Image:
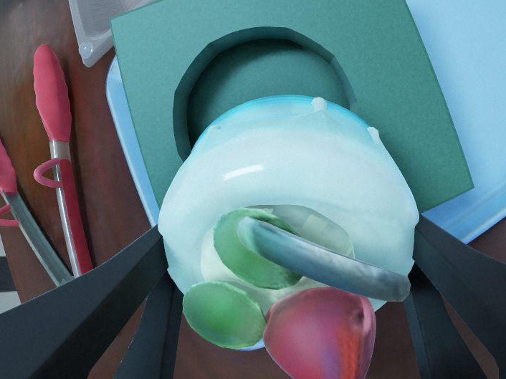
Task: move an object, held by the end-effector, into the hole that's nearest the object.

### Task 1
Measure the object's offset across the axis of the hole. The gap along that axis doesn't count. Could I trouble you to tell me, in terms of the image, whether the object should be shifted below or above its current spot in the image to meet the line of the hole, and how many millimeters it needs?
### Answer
Above, 24.4 mm
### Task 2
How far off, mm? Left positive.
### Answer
-9.6 mm
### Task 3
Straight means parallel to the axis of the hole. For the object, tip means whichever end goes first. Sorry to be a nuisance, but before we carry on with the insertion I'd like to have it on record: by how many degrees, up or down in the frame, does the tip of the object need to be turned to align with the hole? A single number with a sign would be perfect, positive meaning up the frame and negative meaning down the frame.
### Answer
-23°
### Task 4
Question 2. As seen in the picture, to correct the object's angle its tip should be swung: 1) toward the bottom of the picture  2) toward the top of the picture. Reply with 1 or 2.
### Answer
1
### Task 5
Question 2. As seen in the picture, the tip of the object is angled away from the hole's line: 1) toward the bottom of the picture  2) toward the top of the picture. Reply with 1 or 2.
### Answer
2
